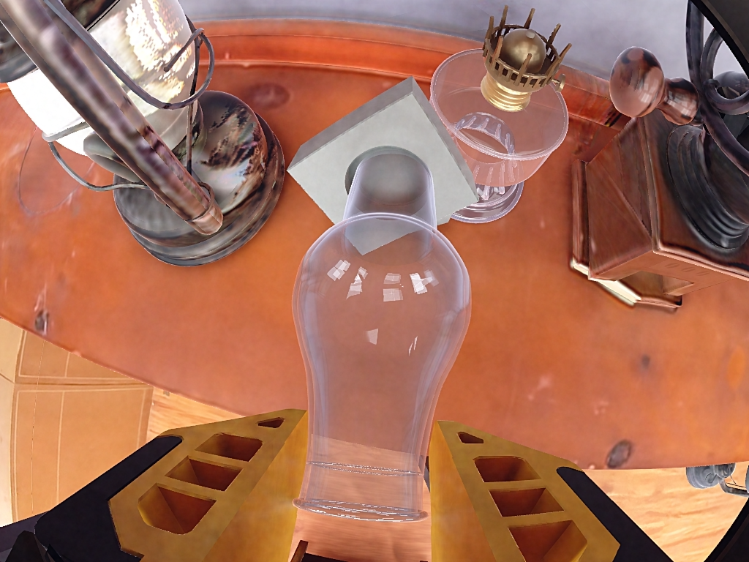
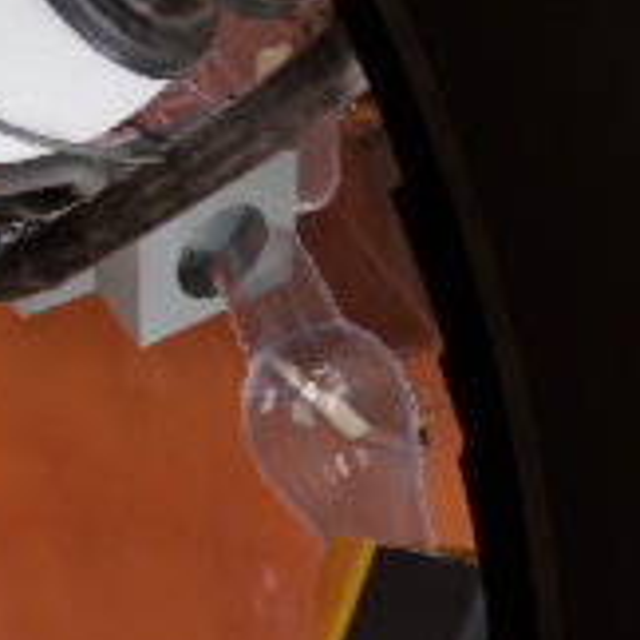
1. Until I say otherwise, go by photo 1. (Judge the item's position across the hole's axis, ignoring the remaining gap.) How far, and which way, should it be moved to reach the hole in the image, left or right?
2 mm left
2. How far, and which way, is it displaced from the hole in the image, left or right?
2 mm right
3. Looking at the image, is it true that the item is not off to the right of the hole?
No
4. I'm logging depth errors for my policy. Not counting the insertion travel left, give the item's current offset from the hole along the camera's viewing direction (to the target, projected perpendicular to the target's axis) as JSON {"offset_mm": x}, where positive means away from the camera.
{"offset_mm": -7}
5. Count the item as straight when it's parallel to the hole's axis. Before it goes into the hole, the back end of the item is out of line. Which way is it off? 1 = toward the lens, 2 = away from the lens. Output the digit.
2
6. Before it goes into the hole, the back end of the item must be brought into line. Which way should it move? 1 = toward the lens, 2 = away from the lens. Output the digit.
1
